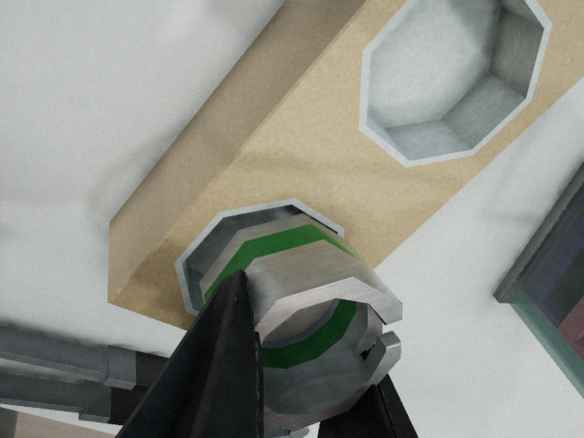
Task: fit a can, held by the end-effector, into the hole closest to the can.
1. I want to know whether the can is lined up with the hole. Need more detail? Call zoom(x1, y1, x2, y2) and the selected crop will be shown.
zoom(20, 88, 370, 438)
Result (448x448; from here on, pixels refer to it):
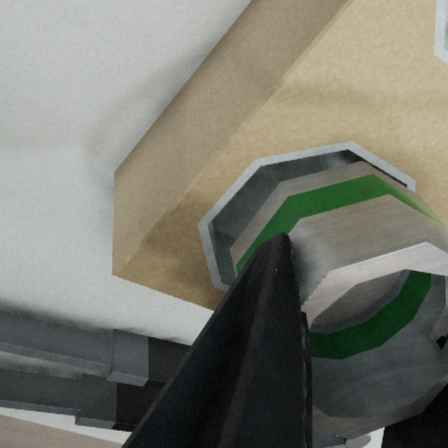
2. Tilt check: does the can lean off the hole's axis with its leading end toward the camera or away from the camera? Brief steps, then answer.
Leading end at (331, 253)
30 mm back along its center line: (386, 348)
If it were straight, that would be at (370, 369)
The difference has a component of 12.6 px toward the camera
At about 3.21 px/mm, that's 12.6 / 3.21 = 3.9 mm
Its tail end leans asin(3.9 / 30) = 7° that way, so its leading end points away from the camera
So: Away
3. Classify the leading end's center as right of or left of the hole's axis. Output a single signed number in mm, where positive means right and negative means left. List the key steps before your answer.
Leading end at (331, 253), hole at (312, 234)
Gap along the axis ≈ 7.1 mm
Pushed straight in, it lands at (324, 230)
Its miss has a component of 11.9 px right
Scale that way ≈ 4.53 px/mm
Offset = 11.9 / 4.53 = 2.6 mm
So: 2.6
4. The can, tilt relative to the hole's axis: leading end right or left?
Left
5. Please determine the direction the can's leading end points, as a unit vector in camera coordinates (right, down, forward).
[-0.34, -0.46, 0.82]
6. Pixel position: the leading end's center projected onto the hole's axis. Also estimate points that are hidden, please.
(319, 256)
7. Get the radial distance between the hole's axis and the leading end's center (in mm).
2.6 mm
